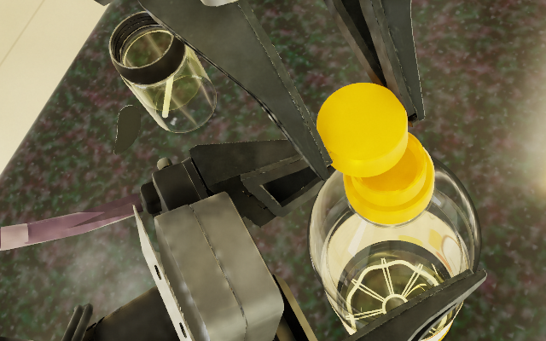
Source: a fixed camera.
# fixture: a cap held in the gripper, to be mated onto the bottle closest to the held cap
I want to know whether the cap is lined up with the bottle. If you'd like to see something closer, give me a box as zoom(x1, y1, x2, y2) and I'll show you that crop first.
zoom(220, 40, 440, 260)
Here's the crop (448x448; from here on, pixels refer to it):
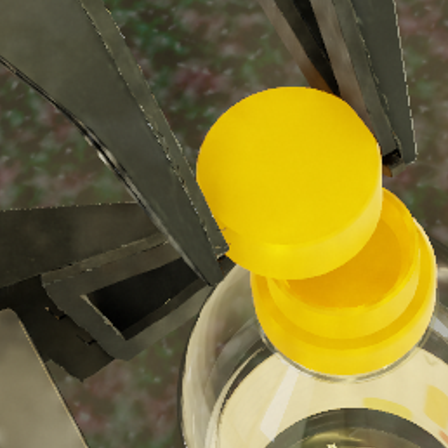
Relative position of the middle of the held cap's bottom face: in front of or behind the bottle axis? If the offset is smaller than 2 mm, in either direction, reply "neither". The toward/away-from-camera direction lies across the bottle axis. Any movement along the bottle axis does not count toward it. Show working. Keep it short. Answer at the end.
Leading end at x=292, y=198, bottle at x=340, y=244
Gap along the axis ≈ 2.1 mm
Pushed straight on, it lands at x=292, y=204
Its miss has a component of 44.2 px away from the viewer
Scale that way ≈ 5.52 px/mm
Offset = 44.2 / 5.52 = 8.0 mm
=> Behind
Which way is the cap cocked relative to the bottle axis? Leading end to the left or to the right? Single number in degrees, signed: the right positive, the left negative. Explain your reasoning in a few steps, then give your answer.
Leading end at x=292, y=198
10 mm back along its center line: x=288, y=170
If it were straight, that would be at x=288, y=171
The difference has a component of 0.2 px to the left
At about 6.43 px/mm, that's 0.2 / 6.43 = 0.0 mm
Its back end leans asin(0.0 / 10) = 0° that way
=> 0
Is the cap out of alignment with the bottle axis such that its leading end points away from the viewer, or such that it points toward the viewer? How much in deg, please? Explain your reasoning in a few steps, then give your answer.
Leading end at x=292, y=198
10 mm back along its center line: x=288, y=170
If it were straight, that would be at x=288, y=171
The difference has a component of 0.5 px away from the viewer
At about 5.66 px/mm, that's 0.5 / 5.66 = 0.1 mm
Its back end leans asin(0.1 / 10) = 1° that way, so its leading end points toward the viewer
=> Toward, 1°
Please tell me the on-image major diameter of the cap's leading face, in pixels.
179 px
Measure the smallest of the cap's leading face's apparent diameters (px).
157 px
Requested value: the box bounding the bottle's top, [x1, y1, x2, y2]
[264, 175, 419, 316]
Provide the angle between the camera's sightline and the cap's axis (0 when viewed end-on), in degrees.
27°
